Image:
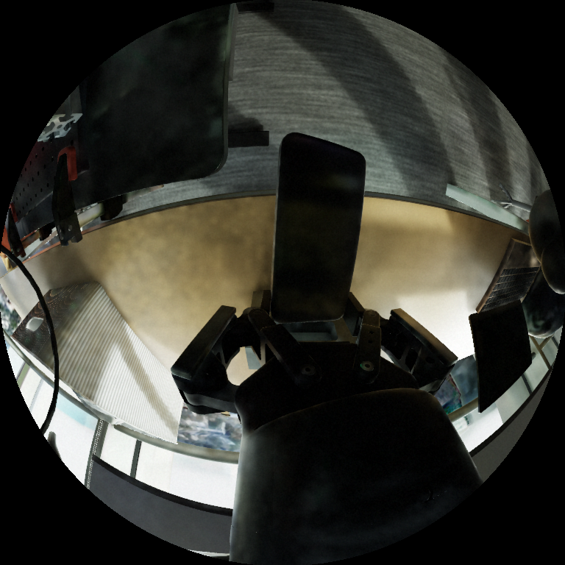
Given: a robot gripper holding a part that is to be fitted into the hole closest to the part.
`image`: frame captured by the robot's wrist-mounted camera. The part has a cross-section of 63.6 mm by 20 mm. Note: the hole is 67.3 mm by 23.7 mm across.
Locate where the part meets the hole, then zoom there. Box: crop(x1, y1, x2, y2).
crop(140, 100, 490, 450)
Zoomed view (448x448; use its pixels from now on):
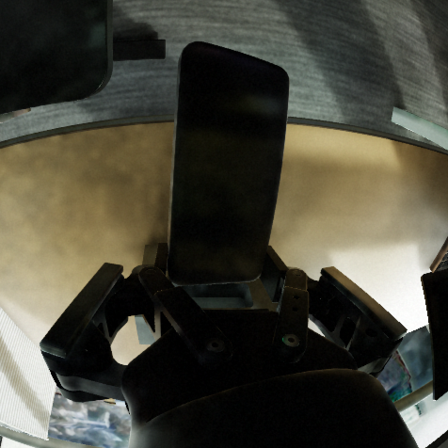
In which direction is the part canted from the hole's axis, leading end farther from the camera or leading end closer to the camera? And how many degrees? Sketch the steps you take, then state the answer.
Leading end at [213, 277]
50 mm back along its center line: [221, 208]
If it were straight, that would be at [224, 215]
The difference has a component of 8.2 px farther from the camera
At about 0.9 px/mm, that's 8.2 / 0.9 = 9.1 mm
Its rear end leans asin(9.1 / 50) = 10° that way, so its leading end points closer to the camera
Answer: closer, 10 deg
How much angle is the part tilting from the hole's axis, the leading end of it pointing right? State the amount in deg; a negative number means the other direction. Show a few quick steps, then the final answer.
Leading end at [213, 277]
50 mm back along its center line: [221, 208]
If it were straight, that would be at [224, 215]
The difference has a component of 4.0 px left
At about 1.73 px/mm, that's 4.0 / 1.73 = 2.3 mm
Its rear end leans asin(2.3 / 50) = 3° that way, so its leading end points right
Answer: +3
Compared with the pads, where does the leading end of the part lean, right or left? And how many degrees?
0 deg
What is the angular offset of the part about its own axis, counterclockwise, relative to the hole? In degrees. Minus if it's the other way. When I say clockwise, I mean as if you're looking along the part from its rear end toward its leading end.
+5
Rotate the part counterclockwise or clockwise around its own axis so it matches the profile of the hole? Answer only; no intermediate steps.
clockwise
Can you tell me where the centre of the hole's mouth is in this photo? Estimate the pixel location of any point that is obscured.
[208, 295]
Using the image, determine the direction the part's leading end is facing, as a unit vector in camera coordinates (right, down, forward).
[-0.05, 0.89, 0.44]
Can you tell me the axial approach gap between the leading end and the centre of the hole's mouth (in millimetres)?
20.6 mm
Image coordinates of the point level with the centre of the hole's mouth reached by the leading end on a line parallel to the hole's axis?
[209, 295]
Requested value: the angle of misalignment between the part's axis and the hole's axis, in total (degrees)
11 deg
